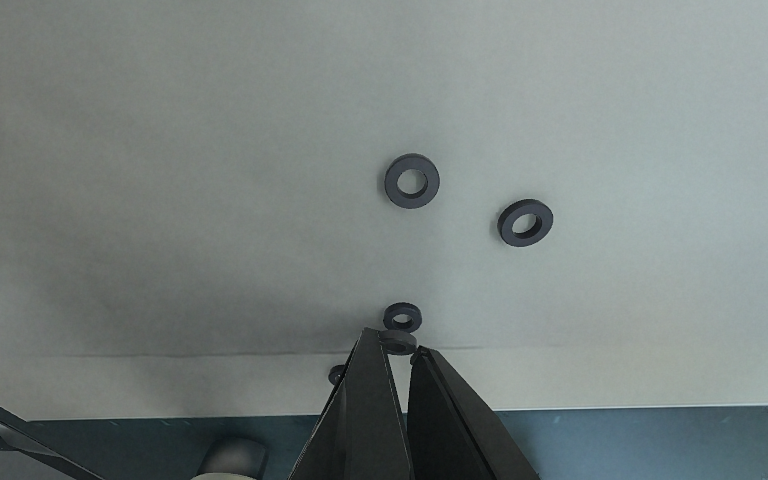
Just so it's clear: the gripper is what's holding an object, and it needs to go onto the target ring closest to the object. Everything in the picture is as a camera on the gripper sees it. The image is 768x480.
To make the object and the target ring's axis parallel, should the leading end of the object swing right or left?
Left

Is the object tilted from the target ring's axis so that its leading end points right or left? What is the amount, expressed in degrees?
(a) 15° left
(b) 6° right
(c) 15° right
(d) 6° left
b

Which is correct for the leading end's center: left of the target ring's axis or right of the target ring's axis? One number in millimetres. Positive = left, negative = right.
1.7

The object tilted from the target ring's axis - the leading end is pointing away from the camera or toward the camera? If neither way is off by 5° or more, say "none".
Toward

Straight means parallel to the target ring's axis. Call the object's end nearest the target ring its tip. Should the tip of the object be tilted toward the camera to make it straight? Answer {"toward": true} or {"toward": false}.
{"toward": false}

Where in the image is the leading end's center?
[396, 338]

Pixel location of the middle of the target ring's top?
[402, 322]

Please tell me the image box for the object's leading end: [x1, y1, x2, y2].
[375, 329, 417, 346]

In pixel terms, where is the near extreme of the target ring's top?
[402, 308]

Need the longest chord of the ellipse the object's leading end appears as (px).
42 px

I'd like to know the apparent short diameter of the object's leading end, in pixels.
17 px

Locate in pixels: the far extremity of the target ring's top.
[403, 335]

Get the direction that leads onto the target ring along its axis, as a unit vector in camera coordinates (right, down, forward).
[0.02, -0.53, 0.85]

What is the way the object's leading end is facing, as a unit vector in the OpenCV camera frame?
[0.12, -0.73, 0.67]

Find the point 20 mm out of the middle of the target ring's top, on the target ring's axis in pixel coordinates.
[407, 413]

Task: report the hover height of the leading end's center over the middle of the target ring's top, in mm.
4.6 mm

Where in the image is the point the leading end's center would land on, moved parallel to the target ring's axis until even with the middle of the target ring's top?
[395, 322]

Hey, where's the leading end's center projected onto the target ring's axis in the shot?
[403, 338]

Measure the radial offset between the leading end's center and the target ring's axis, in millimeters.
1.7 mm
